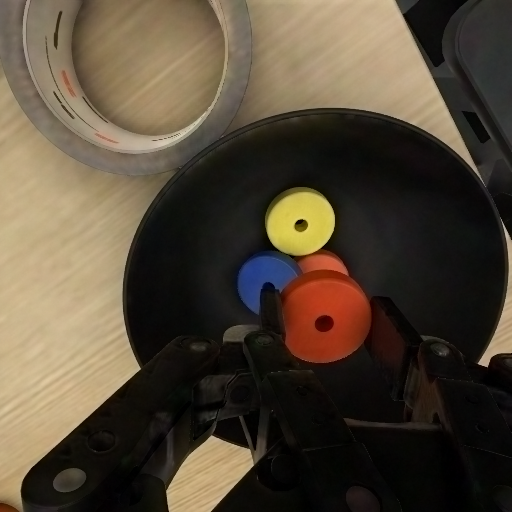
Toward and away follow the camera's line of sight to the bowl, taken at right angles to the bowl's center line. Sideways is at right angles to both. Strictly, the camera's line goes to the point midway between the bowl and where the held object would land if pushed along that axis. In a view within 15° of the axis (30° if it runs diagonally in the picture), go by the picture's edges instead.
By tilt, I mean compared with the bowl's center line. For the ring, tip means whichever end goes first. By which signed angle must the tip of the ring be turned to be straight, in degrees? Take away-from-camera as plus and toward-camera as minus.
-3°

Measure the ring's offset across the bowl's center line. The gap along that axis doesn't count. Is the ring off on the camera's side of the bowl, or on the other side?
the camera's side

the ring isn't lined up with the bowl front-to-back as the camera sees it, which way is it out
forward, toward the camera

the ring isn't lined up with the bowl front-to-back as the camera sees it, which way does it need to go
back, away from the camera
